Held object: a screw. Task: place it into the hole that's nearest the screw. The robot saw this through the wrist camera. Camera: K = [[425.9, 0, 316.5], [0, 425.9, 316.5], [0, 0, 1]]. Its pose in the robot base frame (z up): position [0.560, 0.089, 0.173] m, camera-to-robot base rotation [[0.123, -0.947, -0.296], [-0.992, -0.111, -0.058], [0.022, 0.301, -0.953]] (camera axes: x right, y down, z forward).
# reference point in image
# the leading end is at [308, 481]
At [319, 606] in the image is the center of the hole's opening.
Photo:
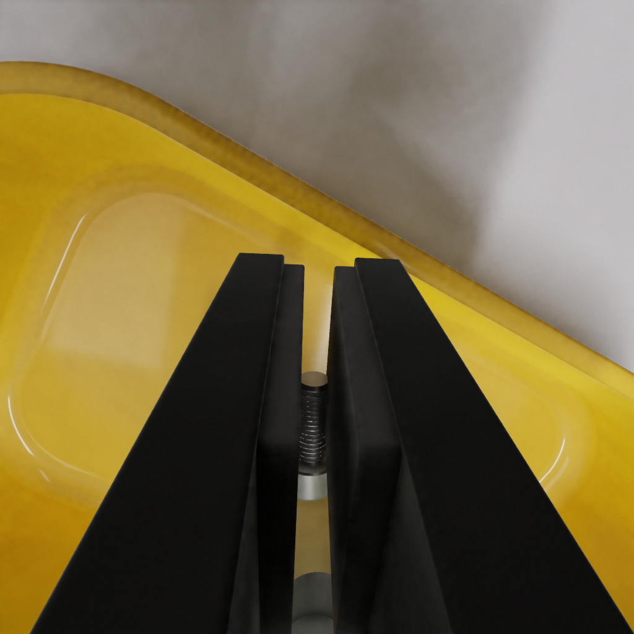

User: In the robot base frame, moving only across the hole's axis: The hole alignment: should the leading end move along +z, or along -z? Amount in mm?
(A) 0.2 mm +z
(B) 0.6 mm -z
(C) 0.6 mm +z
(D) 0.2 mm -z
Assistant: B

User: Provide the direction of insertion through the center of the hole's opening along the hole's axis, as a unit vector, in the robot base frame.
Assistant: [-1.00, -0.07, 0.00]

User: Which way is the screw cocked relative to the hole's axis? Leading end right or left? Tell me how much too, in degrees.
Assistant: 0°

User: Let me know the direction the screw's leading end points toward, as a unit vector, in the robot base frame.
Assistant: [-0.99, -0.08, -0.09]

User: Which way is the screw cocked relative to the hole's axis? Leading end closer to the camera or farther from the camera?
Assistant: Farther

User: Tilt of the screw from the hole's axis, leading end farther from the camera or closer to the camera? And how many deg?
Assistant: Farther, 5°

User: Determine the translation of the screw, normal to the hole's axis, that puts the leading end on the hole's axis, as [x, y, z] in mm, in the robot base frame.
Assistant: [0.3, -3.7, -0.6]
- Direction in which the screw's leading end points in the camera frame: [-0.05, 0.92, 0.38]
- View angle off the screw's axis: 47°
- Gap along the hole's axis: 29.9 mm
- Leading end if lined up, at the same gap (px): [329, 479]
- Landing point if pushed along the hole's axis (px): [301, 608]
